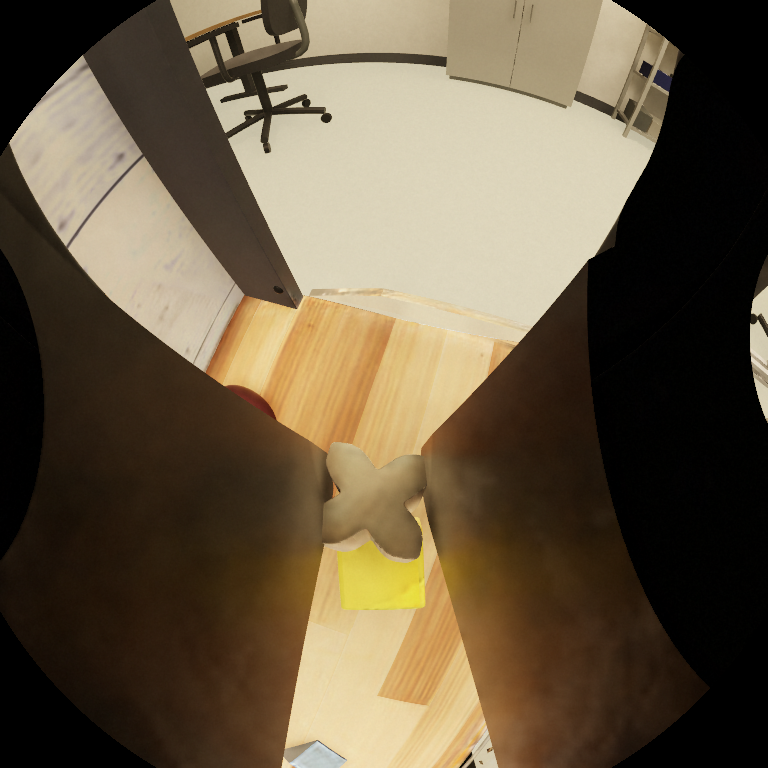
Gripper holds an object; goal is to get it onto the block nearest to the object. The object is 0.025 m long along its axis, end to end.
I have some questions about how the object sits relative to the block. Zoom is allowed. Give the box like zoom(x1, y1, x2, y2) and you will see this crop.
zoom(250, 320, 570, 640)
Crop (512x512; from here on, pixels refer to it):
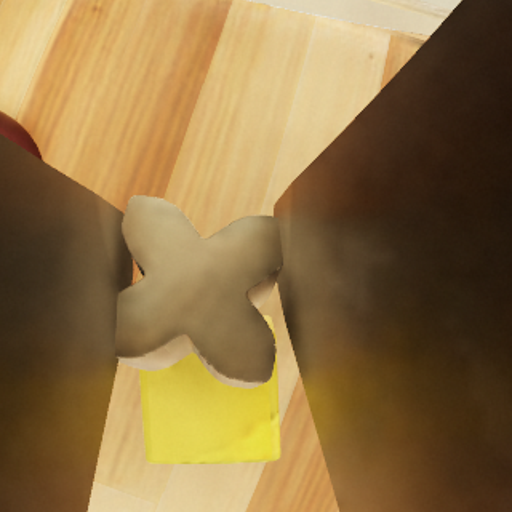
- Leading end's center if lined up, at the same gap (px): (205, 418)
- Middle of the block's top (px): (208, 403)
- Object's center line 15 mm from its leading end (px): (197, 299)
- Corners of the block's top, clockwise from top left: (136, 337), (274, 332), (280, 462), (145, 465)
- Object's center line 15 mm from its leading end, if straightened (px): (193, 328)
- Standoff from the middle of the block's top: 0.92 cm
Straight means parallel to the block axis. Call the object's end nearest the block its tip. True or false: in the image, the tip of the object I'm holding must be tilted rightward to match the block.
True
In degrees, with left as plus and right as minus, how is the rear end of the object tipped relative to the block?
-2.3°
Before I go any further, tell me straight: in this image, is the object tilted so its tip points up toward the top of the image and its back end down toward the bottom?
No
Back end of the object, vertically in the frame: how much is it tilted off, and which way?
17.6°, up
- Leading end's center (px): (200, 316)
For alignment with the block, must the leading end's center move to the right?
Yes
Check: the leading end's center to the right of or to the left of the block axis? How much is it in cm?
0.08 cm left
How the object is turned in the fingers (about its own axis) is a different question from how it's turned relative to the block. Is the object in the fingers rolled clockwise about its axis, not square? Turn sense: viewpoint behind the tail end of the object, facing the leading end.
Yes
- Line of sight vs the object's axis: 10.2°
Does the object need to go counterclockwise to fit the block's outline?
Yes
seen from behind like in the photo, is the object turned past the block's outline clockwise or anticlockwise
clockwise
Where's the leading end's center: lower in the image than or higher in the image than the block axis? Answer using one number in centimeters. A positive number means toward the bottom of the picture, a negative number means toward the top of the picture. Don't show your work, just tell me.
-2.01
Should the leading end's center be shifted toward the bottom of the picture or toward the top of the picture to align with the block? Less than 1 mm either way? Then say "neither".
Down
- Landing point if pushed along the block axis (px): (204, 310)
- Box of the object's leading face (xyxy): [121, 244, 276, 390]
